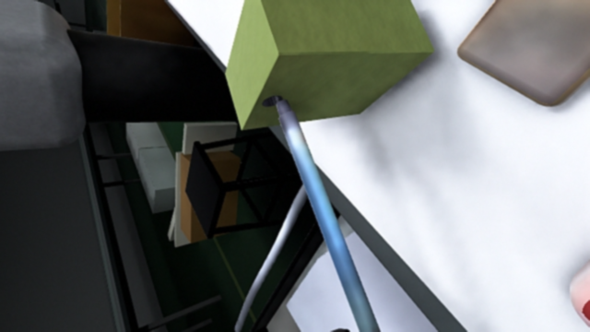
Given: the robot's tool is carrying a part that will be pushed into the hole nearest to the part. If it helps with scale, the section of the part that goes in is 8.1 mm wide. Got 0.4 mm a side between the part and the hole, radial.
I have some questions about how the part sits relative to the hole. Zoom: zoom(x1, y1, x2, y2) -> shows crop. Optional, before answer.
zoom(240, 60, 340, 160)
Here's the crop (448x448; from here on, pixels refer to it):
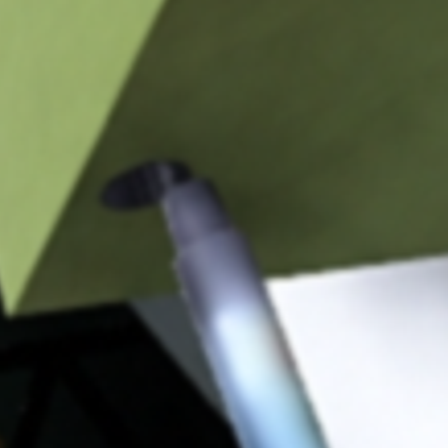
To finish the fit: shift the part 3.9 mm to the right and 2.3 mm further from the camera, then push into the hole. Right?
Not yet. That move goes the wrong way. Swing the part's back end 3° to the left and 3° nearer to the camera, pivoting on its leading end. Shift the part 3.9 mm to the left and 2.3 mm further from the camera. Then slide it straight in.
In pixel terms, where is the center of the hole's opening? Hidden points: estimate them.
[145, 186]
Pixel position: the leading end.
[188, 192]
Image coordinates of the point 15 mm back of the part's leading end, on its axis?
[238, 326]
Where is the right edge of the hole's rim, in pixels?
[185, 173]
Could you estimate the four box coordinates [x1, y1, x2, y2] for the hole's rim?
[105, 164, 185, 207]
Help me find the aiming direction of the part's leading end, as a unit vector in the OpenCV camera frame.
[-0.35, -0.92, 0.16]
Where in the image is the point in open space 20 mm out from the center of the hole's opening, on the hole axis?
[202, 361]
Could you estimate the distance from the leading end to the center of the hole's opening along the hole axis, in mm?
3.2 mm
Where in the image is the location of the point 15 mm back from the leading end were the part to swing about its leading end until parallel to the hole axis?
[231, 326]
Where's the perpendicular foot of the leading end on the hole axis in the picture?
[154, 213]
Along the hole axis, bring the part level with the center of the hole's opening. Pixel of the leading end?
[178, 165]
